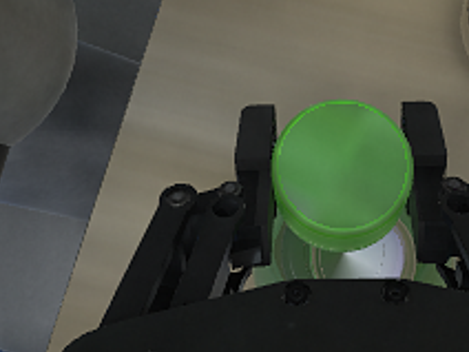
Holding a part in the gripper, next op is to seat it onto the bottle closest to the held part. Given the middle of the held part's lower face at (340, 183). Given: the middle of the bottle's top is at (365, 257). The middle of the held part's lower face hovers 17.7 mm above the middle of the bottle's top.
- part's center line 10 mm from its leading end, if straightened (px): (341, 179)
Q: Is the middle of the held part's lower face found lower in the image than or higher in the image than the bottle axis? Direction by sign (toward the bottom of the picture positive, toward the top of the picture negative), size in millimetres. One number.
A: -15.9
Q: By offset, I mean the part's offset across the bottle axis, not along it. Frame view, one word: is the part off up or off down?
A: up
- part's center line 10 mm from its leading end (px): (340, 172)
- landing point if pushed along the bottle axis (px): (339, 189)
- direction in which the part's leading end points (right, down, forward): [0.05, 0.45, 0.89]
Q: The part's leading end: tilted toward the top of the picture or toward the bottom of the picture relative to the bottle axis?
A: down
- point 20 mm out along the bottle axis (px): (369, 257)
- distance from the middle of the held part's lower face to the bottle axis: 17.0 mm
